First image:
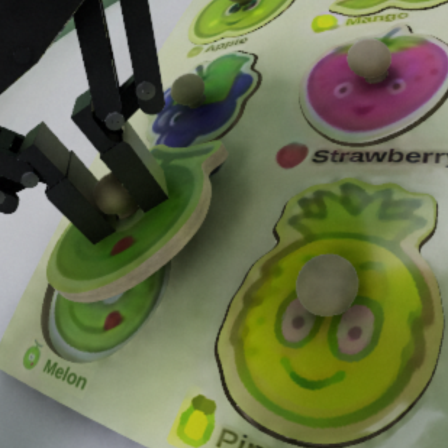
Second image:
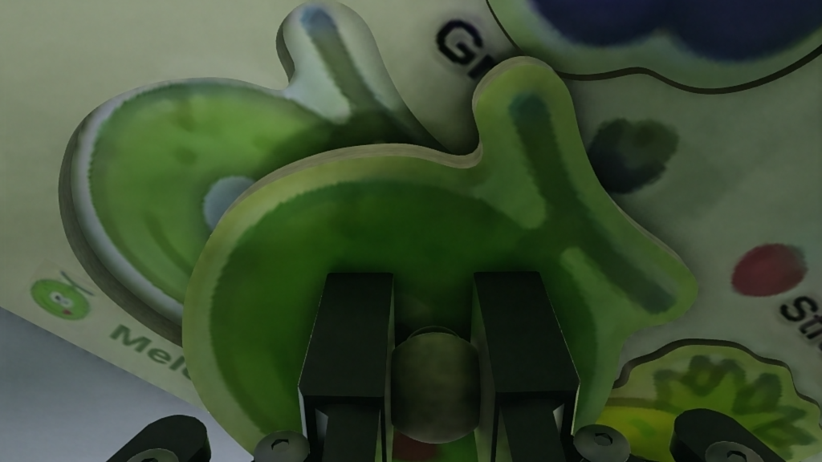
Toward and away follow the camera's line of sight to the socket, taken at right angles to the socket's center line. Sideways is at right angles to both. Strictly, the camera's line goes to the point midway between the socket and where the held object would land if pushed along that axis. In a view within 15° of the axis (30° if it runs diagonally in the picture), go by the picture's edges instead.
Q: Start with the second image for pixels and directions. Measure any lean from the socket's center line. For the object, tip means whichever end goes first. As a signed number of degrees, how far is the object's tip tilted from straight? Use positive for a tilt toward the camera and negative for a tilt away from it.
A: -13°
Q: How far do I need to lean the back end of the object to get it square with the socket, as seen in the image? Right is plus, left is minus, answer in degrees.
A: -2°
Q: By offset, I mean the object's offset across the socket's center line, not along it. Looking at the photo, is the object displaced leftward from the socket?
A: No
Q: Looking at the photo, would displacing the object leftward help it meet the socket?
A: Yes
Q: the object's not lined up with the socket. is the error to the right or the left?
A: to the right
